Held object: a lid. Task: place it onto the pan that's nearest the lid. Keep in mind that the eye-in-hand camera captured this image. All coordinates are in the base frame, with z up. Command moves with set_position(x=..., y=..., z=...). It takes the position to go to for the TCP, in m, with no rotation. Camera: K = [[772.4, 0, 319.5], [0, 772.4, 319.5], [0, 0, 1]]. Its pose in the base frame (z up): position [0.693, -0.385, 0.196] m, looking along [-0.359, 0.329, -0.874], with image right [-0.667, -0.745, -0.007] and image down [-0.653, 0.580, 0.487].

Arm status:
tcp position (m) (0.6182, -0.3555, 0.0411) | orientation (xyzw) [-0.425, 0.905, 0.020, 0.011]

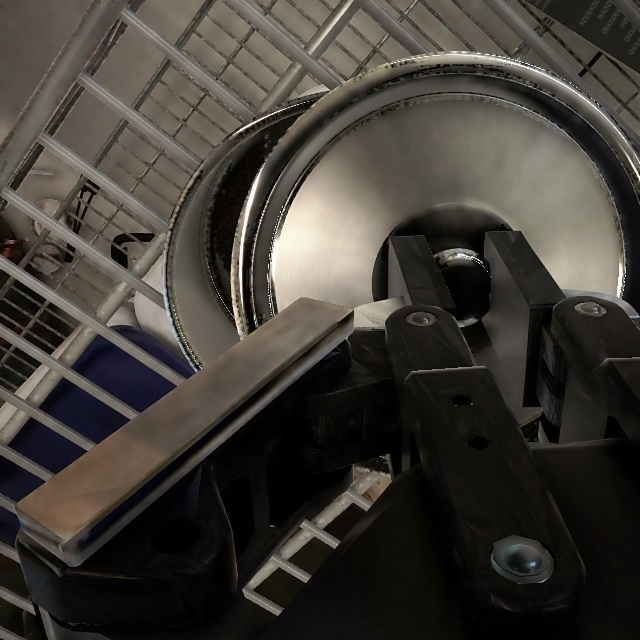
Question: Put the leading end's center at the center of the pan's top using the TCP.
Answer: set_position(x=0.6241, y=-0.3348, z=0.0301)

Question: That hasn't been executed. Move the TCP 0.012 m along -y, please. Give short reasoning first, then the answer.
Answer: Now at (0.6182, -0.3555, 0.0411)
Move by (0.0000, -0.0120, 0.0000)
x: 0.6182 + 0.0000 = 0.6182
y: -0.3555 - 0.0120 = -0.3675
z: 0.0411 + 0.0000 = 0.0411
Answer: set_position(x=0.6182, y=-0.3675, z=0.0411)
